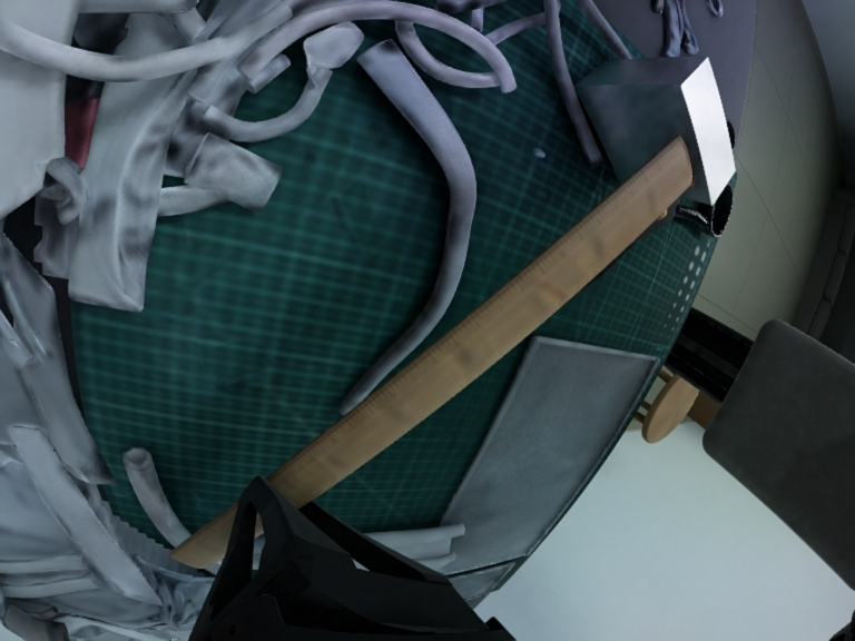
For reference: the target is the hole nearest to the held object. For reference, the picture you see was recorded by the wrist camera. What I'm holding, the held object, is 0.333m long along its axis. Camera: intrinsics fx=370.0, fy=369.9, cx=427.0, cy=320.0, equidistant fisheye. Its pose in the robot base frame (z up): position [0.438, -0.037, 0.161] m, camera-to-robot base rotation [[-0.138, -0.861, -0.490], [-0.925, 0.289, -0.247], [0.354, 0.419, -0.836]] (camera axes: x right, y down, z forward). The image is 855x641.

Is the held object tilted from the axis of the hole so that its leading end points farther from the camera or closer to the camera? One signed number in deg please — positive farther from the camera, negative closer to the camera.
0
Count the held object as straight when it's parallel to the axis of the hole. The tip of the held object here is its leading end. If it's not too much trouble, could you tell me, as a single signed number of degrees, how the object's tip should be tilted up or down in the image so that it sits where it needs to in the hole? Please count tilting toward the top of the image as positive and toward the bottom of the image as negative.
+5°
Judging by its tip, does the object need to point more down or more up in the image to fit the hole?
up
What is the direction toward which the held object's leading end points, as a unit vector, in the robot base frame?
[0.48, -0.87, 0.07]
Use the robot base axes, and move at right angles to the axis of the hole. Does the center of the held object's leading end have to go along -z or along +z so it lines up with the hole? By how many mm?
-z, 7.3 mm
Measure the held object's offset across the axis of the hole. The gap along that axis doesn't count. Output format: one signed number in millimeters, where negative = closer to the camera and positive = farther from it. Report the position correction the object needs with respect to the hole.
11.4
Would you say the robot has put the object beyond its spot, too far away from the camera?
No
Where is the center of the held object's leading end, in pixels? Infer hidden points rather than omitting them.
(687, 160)
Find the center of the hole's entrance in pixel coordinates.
(688, 162)
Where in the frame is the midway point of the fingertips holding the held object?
(277, 497)
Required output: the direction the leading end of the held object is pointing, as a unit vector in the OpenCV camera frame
[0.77, -0.64, -0.08]
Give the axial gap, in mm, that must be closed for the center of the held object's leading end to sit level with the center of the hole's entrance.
10.1 mm
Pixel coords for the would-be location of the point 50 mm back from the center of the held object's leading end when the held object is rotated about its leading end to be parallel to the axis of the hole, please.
(630, 229)
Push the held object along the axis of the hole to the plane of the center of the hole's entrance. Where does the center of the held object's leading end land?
(696, 149)
